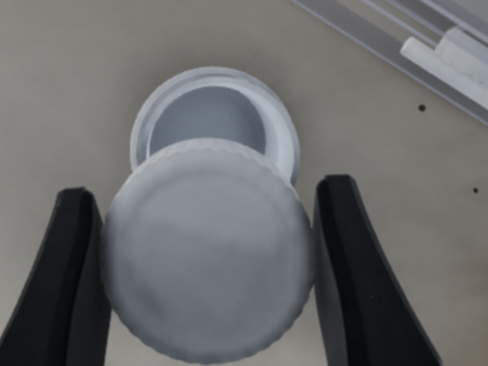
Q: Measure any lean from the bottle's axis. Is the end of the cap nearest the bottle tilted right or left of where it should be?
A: right

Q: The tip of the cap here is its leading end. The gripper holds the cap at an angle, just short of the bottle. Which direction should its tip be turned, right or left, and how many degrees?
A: Left, 4 degrees

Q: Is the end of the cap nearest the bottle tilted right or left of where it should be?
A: right

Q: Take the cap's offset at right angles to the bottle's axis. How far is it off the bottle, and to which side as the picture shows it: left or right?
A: 2.6 mm to the left

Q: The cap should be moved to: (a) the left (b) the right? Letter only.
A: b

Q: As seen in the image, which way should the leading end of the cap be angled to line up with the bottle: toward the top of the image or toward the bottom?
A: bottom

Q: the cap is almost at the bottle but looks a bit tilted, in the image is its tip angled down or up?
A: its tip is angled up.

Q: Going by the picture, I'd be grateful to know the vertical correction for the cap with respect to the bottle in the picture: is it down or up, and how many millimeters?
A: Up, 13.9 mm

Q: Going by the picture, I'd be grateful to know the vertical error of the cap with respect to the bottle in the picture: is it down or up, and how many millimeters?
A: Down, 13.9 mm

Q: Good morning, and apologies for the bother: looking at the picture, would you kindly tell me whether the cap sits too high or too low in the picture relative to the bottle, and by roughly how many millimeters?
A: Too low, by 13.9 mm
